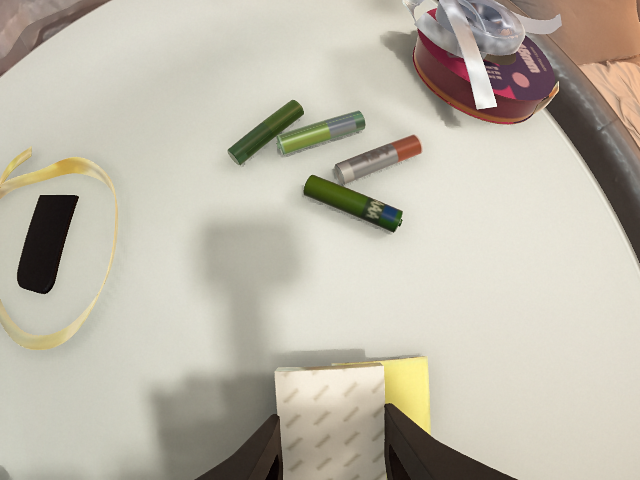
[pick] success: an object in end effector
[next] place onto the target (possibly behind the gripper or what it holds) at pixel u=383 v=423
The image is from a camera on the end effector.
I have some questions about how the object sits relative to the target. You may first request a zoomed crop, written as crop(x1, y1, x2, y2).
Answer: crop(190, 110, 560, 480)
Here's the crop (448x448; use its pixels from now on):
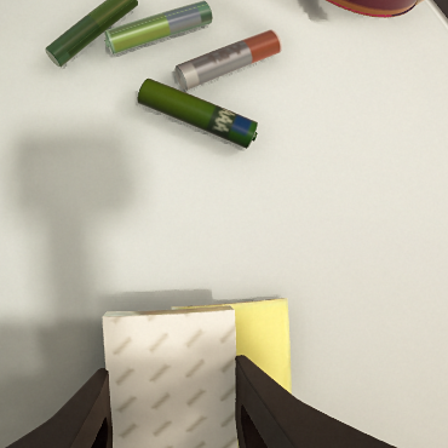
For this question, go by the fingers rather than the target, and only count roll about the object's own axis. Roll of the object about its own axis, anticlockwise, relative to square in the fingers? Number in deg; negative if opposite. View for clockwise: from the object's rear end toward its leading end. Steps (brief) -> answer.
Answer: Across its leading end, its midline runs from [111, 389] to [233, 383]
Square in the fingers, that would run from [111, 389] to [233, 384]
So it's rolled about 1° anticlockwise
Answer: +1
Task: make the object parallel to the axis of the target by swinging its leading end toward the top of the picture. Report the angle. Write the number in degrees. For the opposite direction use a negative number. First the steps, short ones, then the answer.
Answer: Leading end at [172, 388]
10 mm back along its center line: [172, 401]
If it were straight, that would be at [172, 397]
The difference has a component of 4.1 px toward the bottom of the picture
At about 3.33 px/mm, that's 4.1 / 3.33 = 1.2 mm
Its rear end leans asin(1.2 / 10) = 7° that way, so its leading end points toward the top of the picture
Answer: -7
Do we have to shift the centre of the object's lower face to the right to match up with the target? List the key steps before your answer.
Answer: Leading end at [172, 388], target at [233, 379]
Gap along the axis ≈ 7.7 mm
Pushed straight on, it lands at [172, 382]
Its miss has a component of 61.6 px to the left
Scale that way ≈ 3.17 px/mm
Offset = 61.6 / 3.17 = 19.4 mm
Answer: Yes
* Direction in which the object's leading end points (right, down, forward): [0.02, 0.21, 0.98]
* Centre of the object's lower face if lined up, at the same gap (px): [237, 385]
